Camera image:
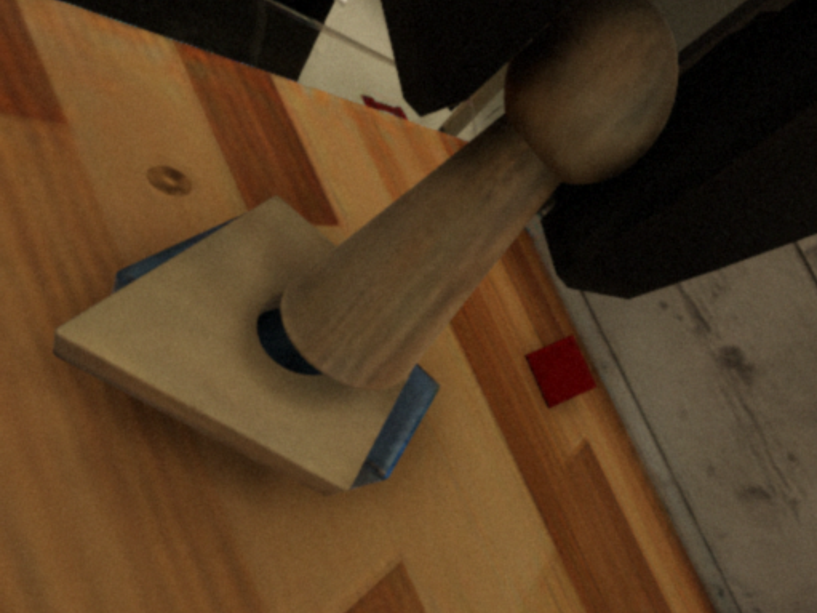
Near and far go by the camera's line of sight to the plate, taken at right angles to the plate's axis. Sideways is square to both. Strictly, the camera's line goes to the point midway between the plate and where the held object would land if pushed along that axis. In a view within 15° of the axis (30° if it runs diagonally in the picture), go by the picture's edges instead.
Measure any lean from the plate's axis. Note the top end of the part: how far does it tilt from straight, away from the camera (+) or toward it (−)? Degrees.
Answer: 14°
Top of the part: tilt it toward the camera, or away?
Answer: Toward
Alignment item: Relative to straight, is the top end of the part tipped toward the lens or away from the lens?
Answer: The top end is tipped 14° away from the lens.
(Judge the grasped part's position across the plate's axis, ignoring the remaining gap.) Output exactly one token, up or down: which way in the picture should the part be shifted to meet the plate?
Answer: up
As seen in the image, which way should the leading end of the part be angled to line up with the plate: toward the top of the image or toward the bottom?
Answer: top
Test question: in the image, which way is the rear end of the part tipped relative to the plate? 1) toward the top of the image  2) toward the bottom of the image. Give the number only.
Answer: 1
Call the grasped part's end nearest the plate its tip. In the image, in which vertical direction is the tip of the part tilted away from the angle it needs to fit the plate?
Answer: Down
